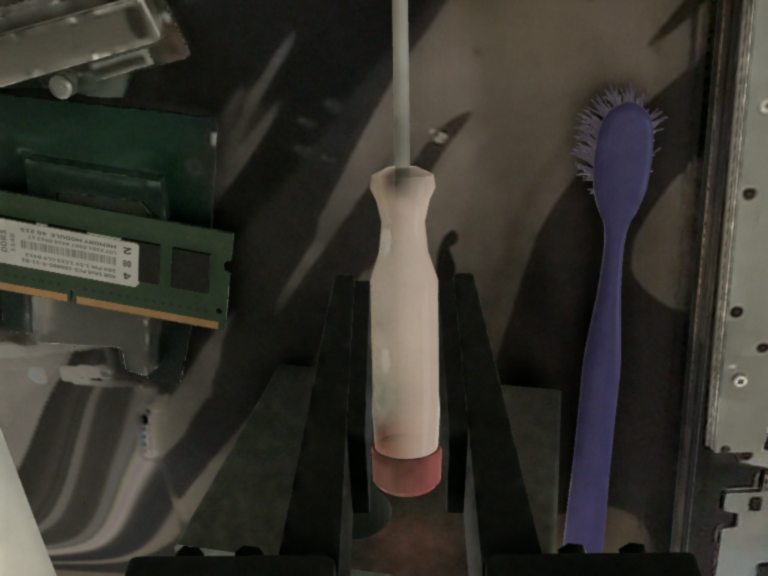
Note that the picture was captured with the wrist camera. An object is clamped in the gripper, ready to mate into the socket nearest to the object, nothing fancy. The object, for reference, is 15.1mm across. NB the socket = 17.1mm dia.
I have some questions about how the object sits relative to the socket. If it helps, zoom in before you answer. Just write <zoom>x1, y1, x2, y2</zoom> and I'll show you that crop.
<zoom>220, 146, 650, 576</zoom>
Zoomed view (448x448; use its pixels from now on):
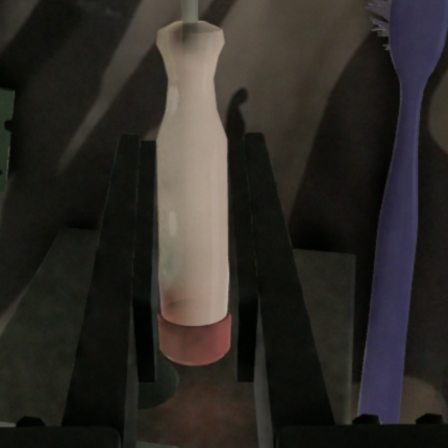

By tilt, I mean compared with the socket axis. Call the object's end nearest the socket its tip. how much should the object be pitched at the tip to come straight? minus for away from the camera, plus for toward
-15°

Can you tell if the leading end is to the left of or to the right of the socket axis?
Right

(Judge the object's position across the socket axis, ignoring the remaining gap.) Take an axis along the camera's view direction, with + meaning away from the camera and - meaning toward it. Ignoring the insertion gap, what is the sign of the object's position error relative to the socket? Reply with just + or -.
-

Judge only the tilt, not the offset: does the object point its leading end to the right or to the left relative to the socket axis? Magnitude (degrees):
1 deg left

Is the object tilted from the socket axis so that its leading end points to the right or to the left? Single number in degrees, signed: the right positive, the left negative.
-1

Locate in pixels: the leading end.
[194, 351]

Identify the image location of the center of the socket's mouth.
[139, 380]

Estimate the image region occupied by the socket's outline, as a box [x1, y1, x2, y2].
[100, 354, 179, 409]

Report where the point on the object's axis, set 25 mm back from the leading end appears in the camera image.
[193, 238]

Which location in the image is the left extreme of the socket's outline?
[100, 382]

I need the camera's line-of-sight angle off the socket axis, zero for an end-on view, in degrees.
47

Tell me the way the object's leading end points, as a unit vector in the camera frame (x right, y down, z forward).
[0.02, 0.97, 0.23]

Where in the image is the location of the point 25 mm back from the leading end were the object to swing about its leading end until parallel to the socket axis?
[192, 253]

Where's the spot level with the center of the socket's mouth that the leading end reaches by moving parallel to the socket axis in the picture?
[195, 390]
